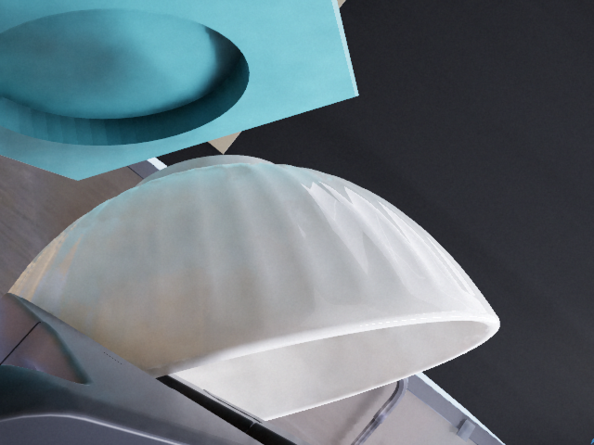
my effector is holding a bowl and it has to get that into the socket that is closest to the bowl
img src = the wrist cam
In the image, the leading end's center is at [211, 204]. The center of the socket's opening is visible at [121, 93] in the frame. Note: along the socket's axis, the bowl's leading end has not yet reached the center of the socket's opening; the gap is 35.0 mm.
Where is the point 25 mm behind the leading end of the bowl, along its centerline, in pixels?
[224, 273]
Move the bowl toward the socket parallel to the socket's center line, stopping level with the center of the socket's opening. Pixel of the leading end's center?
[193, 109]
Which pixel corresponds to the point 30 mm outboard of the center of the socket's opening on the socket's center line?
[136, 186]
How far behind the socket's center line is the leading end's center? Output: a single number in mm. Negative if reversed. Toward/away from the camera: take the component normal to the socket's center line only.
+16.3
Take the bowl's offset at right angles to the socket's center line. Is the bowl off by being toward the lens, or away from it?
Away from the lens, 16.3 mm.
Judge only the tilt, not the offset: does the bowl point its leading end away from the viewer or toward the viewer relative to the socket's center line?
away
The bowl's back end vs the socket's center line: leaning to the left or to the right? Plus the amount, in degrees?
left, 1°
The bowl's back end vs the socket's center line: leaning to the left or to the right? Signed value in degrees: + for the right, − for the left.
-1
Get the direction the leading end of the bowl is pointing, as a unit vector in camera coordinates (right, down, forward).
[-0.24, -0.87, 0.42]
